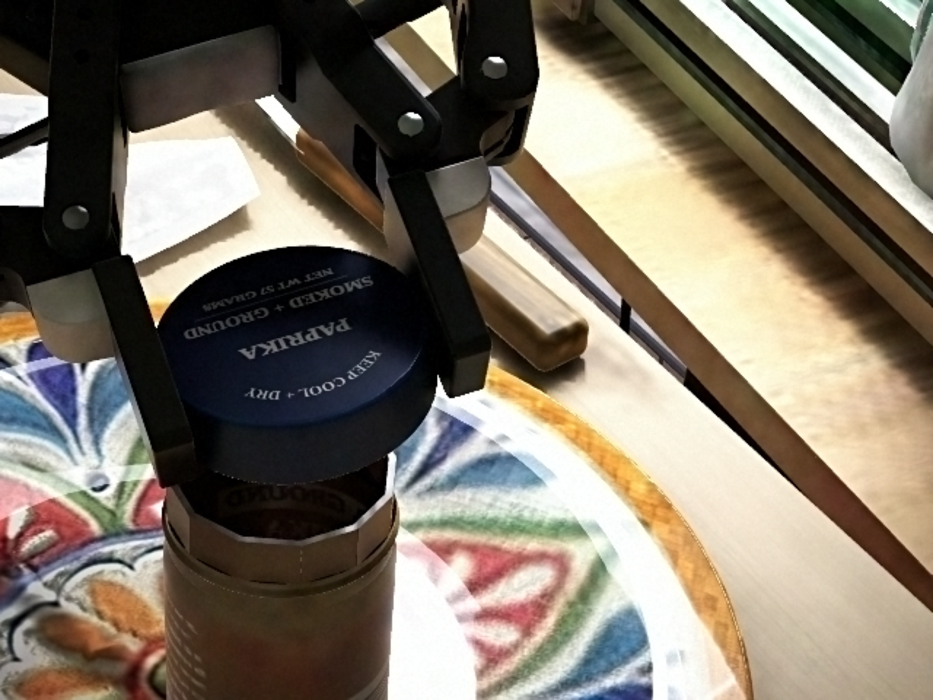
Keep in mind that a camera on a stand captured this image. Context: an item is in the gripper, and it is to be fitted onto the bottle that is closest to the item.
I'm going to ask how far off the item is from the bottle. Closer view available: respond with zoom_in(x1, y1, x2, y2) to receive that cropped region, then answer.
zoom_in(90, 200, 580, 690)
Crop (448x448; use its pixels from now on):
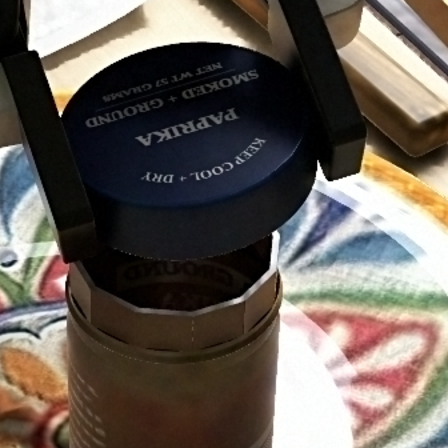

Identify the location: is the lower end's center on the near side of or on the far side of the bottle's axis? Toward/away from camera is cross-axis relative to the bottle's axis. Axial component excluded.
Near side

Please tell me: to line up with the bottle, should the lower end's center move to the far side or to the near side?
Far side

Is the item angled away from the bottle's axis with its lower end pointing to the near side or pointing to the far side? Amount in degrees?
Far side, 3 degrees

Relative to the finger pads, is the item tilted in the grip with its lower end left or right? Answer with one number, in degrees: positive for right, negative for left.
-1

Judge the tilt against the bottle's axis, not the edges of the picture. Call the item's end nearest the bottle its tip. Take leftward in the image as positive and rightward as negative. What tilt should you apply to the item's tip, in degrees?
8°

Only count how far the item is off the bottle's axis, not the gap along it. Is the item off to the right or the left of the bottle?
It's off to the right.

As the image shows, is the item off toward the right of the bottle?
Yes

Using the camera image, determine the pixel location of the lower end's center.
(191,170)

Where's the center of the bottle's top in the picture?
(175,243)

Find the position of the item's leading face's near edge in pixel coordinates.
(190,260)

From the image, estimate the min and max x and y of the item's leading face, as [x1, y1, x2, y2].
[66, 89, 317, 261]

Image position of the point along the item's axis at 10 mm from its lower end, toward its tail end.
(185,133)

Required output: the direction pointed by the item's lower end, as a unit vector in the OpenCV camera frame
[0.07, 0.75, 0.66]

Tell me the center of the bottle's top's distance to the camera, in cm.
41.5 cm

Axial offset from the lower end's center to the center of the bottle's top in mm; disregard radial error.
25.9 mm

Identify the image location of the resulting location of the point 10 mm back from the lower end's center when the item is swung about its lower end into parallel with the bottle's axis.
(193,131)

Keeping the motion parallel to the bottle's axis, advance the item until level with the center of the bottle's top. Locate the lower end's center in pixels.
(188,266)

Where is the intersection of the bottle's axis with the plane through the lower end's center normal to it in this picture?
(178,148)

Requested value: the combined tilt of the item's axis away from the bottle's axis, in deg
9 degrees
